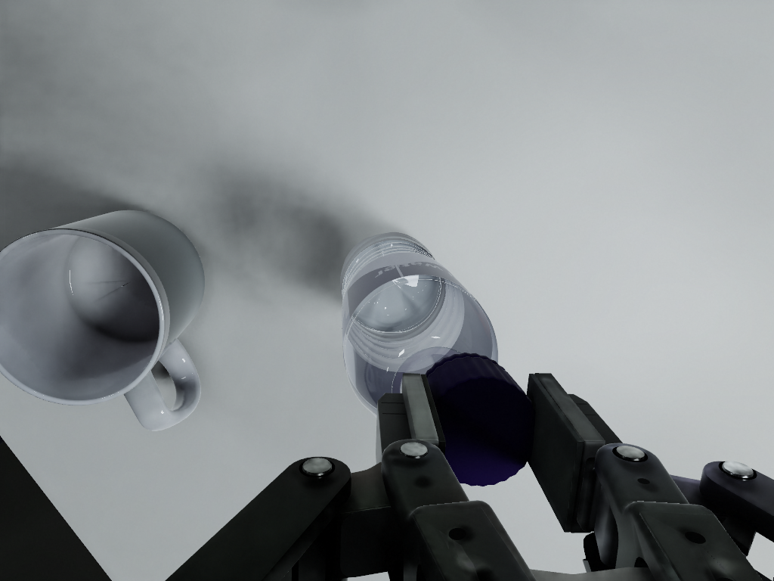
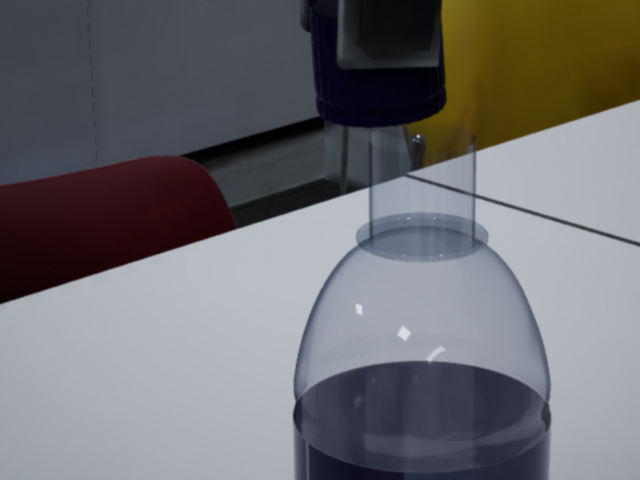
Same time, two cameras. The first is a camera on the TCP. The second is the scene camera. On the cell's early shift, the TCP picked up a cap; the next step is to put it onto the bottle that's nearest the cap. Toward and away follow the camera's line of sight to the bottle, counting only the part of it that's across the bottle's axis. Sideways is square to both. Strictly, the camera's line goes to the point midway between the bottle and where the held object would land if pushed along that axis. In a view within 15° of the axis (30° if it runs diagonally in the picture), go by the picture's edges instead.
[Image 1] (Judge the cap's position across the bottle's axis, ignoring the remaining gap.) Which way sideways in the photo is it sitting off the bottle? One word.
right
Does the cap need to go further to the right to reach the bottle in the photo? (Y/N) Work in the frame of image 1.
N
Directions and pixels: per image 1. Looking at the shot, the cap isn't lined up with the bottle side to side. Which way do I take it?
Left
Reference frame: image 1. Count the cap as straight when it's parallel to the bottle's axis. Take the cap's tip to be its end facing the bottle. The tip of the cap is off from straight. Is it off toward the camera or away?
away
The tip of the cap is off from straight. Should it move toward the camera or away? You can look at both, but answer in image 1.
toward
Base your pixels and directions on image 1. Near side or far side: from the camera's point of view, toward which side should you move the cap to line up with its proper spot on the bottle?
Far side
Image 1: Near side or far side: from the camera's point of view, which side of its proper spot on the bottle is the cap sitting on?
Near side
